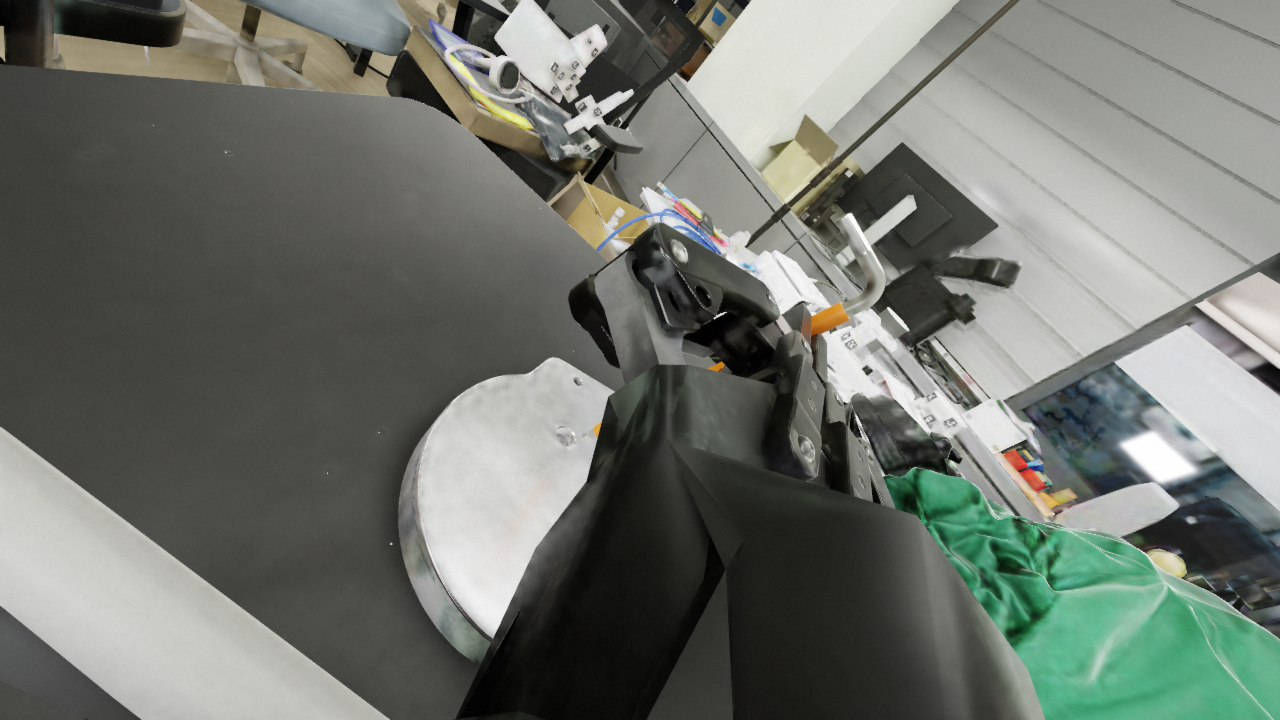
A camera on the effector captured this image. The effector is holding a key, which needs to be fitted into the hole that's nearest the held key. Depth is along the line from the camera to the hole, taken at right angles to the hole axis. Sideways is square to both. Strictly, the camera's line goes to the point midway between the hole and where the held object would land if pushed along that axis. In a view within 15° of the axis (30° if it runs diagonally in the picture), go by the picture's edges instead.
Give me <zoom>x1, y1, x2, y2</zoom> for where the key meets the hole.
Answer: <zoom>530, 390, 630, 490</zoom>
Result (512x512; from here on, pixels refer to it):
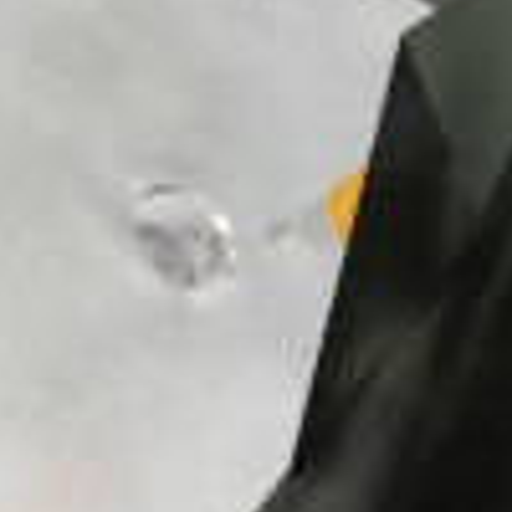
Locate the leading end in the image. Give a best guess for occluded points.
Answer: (273, 251)
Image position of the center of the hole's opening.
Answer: (185, 236)
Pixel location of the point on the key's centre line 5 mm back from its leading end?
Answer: (307, 234)
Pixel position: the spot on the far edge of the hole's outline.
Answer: (214, 212)
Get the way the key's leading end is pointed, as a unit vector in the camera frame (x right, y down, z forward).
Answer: [-0.75, 0.43, 0.50]
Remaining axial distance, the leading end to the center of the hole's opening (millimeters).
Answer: 12.4 mm
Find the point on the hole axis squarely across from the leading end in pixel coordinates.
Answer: (252, 175)
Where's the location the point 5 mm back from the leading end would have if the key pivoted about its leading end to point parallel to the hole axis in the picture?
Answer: (302, 226)
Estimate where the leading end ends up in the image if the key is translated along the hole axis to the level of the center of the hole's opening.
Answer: (205, 311)
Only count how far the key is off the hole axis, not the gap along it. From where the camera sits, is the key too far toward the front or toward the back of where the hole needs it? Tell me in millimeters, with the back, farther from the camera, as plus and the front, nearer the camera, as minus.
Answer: -5.4 mm
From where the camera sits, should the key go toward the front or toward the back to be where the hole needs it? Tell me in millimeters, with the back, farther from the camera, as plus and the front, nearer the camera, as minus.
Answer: +5.4 mm
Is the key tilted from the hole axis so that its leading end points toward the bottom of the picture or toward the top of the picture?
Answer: Up
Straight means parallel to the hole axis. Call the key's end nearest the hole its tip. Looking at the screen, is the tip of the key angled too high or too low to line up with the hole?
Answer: Too high
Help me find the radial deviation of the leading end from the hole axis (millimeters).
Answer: 9.1 mm
